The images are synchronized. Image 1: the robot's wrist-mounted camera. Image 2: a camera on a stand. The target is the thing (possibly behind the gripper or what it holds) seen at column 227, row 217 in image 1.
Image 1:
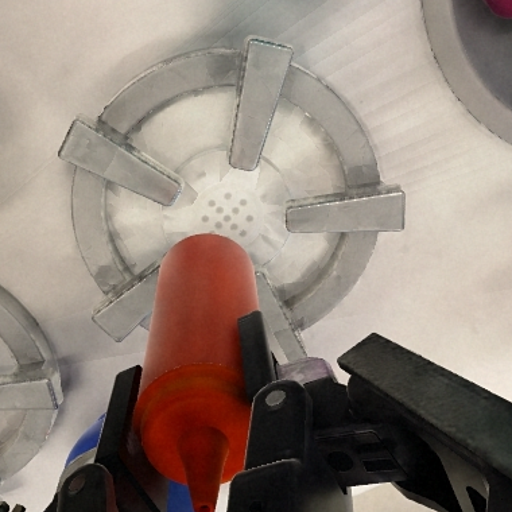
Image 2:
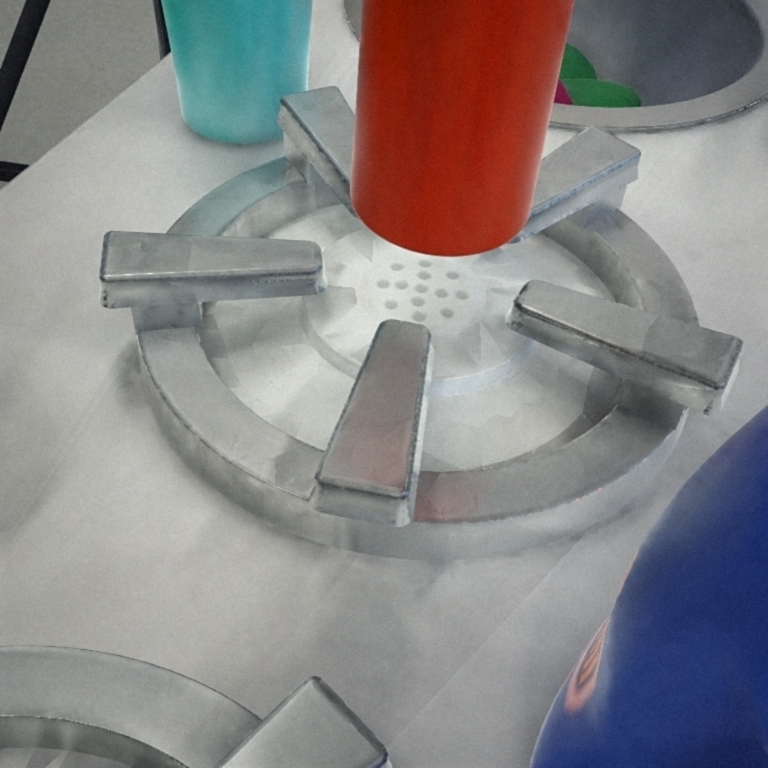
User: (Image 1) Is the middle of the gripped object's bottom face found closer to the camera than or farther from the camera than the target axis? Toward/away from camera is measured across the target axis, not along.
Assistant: Farther

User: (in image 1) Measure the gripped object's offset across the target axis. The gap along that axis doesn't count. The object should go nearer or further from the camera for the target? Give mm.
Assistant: Nearer, 11.8 mm.

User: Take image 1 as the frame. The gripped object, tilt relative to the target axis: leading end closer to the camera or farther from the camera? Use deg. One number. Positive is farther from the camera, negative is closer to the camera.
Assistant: -2

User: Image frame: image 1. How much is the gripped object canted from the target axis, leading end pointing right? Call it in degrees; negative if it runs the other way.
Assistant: 0
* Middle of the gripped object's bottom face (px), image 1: [206, 276]
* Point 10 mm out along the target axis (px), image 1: [227, 225]
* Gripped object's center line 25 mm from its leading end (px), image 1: [206, 308]
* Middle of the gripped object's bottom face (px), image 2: [439, 201]
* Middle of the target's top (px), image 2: [420, 286]
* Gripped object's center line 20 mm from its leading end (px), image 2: [452, 111]
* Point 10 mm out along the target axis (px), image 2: [423, 253]
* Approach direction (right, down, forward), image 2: [-0.05, 0.69, 0.72]
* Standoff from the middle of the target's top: 34.2 mm
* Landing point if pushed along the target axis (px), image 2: [425, 329]
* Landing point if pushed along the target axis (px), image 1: [207, 244]

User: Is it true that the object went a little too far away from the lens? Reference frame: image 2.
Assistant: No

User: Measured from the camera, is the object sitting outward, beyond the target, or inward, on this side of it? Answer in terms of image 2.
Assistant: Inward
